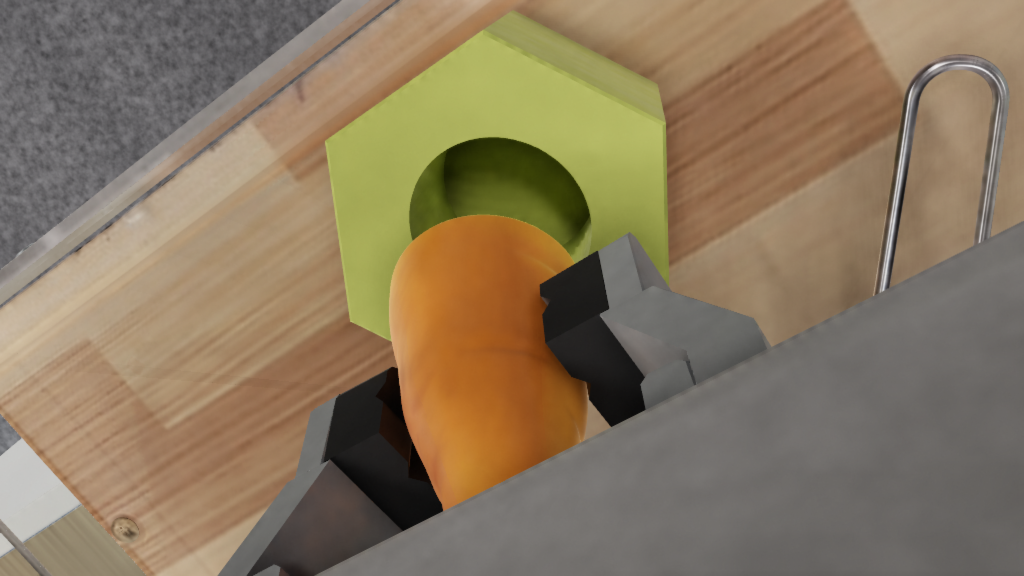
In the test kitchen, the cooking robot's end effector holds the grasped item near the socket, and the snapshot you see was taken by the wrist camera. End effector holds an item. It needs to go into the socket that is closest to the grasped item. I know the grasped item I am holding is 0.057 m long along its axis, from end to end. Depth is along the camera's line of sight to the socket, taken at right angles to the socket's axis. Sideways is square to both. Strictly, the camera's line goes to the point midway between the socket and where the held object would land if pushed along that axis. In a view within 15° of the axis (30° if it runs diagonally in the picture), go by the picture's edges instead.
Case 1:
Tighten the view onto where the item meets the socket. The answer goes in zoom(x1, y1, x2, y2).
zoom(180, 30, 690, 540)
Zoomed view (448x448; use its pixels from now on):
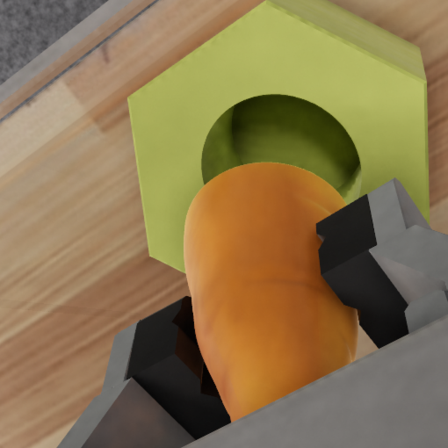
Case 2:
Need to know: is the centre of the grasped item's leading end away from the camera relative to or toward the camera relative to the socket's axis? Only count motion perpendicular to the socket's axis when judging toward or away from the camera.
Away
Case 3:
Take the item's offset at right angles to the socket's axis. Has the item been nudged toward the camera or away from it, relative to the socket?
Away from it
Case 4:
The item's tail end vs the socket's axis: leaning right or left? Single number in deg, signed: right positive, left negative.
12
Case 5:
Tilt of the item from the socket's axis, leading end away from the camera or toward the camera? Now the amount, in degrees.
Toward, 9 deg
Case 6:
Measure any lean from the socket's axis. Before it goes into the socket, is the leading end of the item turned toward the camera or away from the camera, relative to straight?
toward
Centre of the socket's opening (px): (280, 174)
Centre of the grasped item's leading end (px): (269, 234)
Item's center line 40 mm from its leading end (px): (273, 385)
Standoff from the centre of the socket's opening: 14 mm
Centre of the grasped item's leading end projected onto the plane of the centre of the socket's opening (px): (278, 210)
